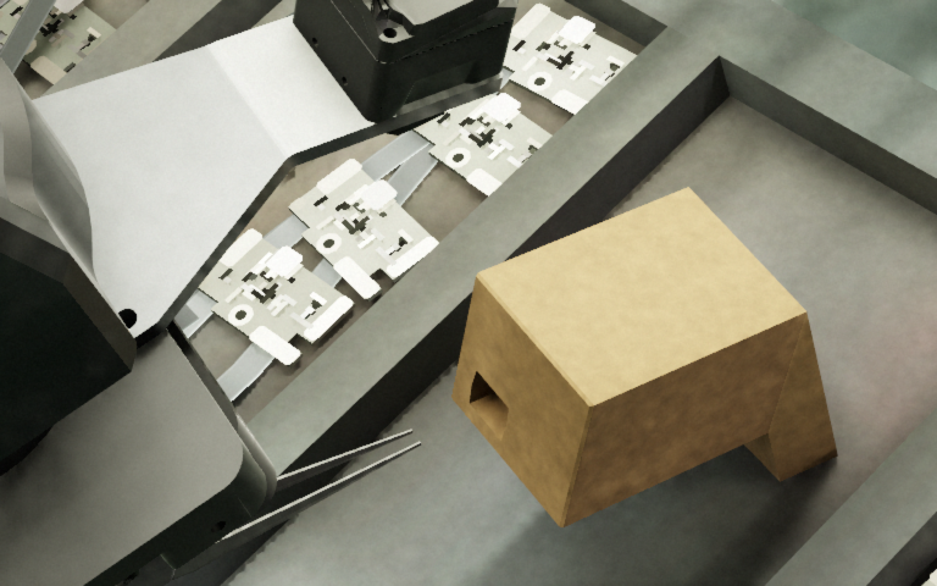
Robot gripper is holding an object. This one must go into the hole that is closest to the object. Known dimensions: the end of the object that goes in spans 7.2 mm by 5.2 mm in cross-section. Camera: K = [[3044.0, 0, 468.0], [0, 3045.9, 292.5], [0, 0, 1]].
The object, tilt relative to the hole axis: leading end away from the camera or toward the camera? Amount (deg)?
5° toward
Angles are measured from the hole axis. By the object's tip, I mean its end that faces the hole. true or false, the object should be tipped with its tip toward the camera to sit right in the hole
false
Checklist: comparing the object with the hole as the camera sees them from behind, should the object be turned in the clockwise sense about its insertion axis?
No
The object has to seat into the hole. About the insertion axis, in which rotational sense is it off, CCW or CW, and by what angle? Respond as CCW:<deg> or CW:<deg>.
CW:9
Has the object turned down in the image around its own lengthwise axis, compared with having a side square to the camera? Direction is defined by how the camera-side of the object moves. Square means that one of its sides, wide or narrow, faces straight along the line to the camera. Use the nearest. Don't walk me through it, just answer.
No
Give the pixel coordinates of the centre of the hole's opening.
(488, 405)
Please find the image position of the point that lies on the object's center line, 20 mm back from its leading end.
(326, 478)
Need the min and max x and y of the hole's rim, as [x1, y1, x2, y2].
[468, 368, 509, 442]
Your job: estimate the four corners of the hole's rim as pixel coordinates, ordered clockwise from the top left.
(475, 368), (509, 409), (502, 442), (468, 401)
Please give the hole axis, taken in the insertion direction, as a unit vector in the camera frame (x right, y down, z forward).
[0.82, -0.33, 0.47]
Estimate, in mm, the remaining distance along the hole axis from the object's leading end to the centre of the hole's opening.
17 mm
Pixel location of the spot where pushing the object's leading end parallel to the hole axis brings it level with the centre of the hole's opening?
(488, 405)
